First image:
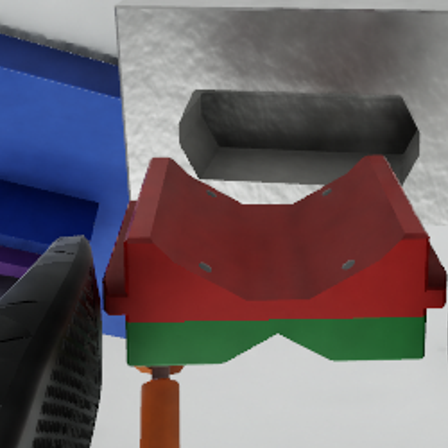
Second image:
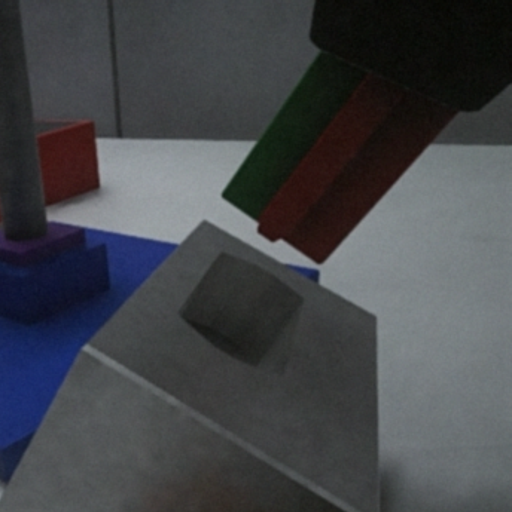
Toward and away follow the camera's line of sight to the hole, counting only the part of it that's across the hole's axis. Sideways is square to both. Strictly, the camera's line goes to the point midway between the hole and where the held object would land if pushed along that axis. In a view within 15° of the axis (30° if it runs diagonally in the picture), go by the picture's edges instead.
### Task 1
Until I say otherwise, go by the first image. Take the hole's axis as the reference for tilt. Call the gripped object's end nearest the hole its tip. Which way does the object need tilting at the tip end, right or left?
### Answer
Right
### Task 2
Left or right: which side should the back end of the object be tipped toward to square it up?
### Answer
Left
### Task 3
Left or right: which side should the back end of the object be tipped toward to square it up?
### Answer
Left
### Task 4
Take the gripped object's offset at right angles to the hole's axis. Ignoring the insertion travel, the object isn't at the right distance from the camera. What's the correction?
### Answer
Bring it closer to the camera.
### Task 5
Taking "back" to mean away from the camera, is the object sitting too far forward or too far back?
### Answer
too far back
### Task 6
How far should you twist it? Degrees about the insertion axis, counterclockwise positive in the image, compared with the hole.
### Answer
+2
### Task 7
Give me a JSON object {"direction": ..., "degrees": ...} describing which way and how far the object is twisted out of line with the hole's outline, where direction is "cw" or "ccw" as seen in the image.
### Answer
{"direction": "cw", "degrees": 2}
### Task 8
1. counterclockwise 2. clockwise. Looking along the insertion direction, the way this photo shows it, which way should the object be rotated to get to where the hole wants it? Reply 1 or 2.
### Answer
1
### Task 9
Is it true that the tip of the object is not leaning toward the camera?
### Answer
Yes
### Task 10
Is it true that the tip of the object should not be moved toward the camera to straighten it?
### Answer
No
